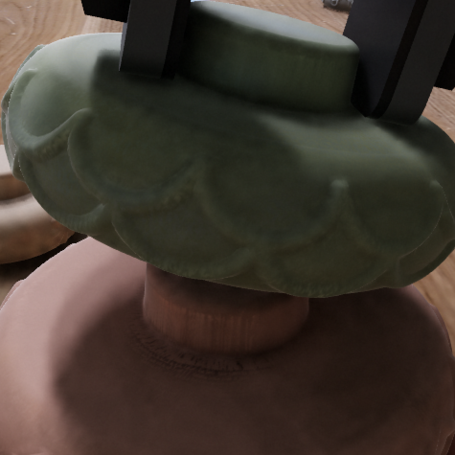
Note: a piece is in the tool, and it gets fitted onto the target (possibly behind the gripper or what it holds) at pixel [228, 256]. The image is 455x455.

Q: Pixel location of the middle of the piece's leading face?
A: (232, 193)
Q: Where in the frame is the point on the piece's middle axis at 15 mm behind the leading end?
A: (255, 99)
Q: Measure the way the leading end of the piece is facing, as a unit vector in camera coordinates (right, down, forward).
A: [-0.24, 0.92, 0.30]
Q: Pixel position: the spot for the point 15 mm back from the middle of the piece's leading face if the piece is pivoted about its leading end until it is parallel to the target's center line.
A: (236, 99)
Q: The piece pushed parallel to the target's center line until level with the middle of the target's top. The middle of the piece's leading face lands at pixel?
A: (229, 256)
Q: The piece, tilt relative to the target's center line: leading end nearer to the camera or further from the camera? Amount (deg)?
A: 4° nearer
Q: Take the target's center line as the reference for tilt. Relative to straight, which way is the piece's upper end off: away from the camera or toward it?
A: Its upper end is off away from the camera.
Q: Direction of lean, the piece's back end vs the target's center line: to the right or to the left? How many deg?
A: 10° right
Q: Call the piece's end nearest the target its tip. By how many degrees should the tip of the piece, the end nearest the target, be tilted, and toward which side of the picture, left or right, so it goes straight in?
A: 10° to the right
